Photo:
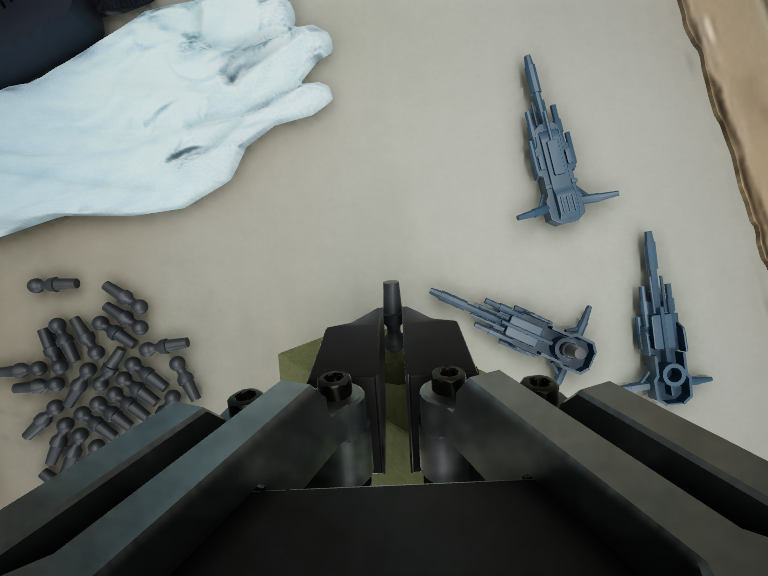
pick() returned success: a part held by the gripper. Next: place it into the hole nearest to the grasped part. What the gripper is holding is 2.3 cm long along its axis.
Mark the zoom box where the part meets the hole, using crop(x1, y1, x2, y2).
crop(340, 240, 500, 400)
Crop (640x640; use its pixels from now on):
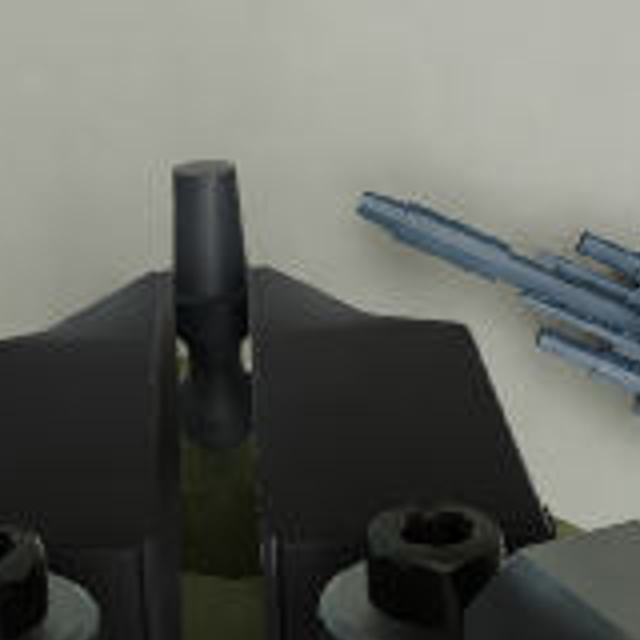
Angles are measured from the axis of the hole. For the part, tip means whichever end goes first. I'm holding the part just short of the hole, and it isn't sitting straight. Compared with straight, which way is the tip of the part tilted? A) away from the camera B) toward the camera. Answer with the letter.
B
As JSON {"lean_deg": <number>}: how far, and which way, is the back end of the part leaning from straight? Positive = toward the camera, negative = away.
{"lean_deg": -4}
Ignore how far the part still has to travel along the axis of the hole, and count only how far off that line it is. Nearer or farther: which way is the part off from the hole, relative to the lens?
Farther
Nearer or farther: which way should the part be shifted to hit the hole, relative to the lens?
Nearer
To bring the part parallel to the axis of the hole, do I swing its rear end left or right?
Right
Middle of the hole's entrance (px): (231, 530)
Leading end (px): (220, 449)
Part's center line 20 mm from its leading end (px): (206, 206)
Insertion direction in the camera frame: [0.00, 0.94, 0.33]
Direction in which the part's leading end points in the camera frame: [0.06, 0.96, 0.27]
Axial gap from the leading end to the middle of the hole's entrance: 1.6 mm
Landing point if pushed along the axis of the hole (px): (220, 467)
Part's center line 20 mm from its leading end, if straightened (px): (223, 210)
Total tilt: 5 degrees
